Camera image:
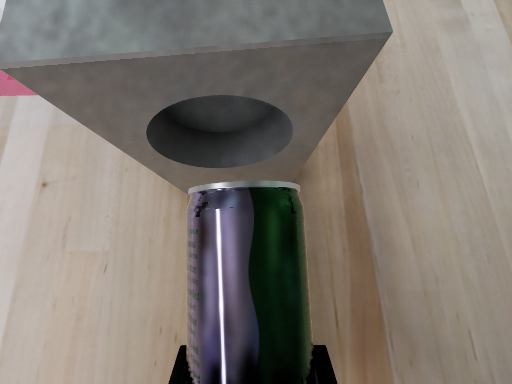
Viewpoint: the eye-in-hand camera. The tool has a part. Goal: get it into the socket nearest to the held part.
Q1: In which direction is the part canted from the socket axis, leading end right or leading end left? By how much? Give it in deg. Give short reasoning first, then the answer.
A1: Leading end at [245, 189]
50 mm back along its center line: [249, 301]
If it were straight, that would be at [256, 306]
The difference has a component of 6.6 px left
At about 2.34 px/mm, that's 6.6 / 2.34 = 2.8 mm
Its rear end leans asin(2.8 / 50) = 3° that way, so its leading end points right
Answer: right, 3°

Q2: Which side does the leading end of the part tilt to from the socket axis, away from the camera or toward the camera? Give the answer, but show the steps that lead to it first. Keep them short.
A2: If it were straight, the part would be seen about 76° from end-on
It's seen about 83° from end-on
Its rear end leans 83 - 76 = 7° away from the camera, so its leading end points toward the camera
Answer: toward

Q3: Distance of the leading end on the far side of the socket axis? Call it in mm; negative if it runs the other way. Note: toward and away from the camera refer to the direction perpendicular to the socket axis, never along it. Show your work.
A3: Leading end at [245, 189], socket at [224, 143]
Gap along the axis ≈ 16.4 mm
Pushed straight in, it lands at [241, 157]
Its miss has a component of 14.9 px away from the camera
Scale that way ≈ 0.97 px/mm
Offset = 14.9 / 0.97 = 15.4 mm
Answer: 15.4
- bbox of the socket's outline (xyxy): [146, 95, 293, 168]
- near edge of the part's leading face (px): [246, 180]
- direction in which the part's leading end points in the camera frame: [-0.04, -0.99, 0.11]
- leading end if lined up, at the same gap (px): [227, 181]
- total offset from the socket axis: 16.9 mm
